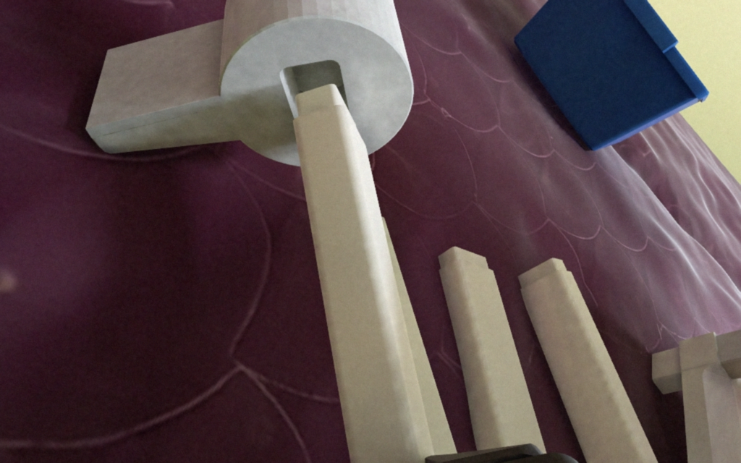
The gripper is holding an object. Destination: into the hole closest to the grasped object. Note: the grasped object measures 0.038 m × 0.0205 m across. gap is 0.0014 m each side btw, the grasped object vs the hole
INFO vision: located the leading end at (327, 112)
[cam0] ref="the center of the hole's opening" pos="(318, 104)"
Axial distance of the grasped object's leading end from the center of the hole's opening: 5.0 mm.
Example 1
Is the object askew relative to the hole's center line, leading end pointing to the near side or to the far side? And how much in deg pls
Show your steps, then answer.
If it were straight, the object would be seen about 43° from end-on
It's seen about 56° from end-on
Its tail end leans 56 - 43 = 13° to the far side, so its leading end points to the near side
So: Near side, 13 degrees

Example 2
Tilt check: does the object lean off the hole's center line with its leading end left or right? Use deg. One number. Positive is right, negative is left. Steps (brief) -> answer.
Leading end at (327, 112)
50 mm back along its center line: (349, 226)
If it were straight, that would be at (337, 212)
The difference has a component of 11.9 px right
At about 2.79 px/mm, that's 11.9 / 2.79 = 4.3 mm
Its tail end leans asin(4.3 / 50) = 5° that way, so its leading end points left
So: -5

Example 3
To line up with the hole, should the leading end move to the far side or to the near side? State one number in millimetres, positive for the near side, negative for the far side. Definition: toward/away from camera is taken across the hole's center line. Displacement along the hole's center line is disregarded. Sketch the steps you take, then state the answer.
Leading end at (327, 112), hole at (318, 104)
Gap along the axis ≈ 5.0 mm
Pushed straight in, it lands at (326, 103)
Its miss has a component of 0.2 px to the near side
Scale that way ≈ 1.89 px/mm
Offset = 0.2 / 1.89 = 0.1 mm
So: -0.1

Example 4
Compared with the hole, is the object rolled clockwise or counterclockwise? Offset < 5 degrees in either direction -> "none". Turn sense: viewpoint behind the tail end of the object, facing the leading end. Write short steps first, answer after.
Across its leading end, its midline runs from (308, 118) to (346, 106)
Matched to the hole, that would run from (307, 116) to (347, 108)
So it's rolled about 9° counterclockwise
So: Counterclockwise
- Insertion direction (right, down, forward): [-0.12, -0.83, 0.55]
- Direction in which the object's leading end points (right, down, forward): [-0.20, -0.92, 0.33]
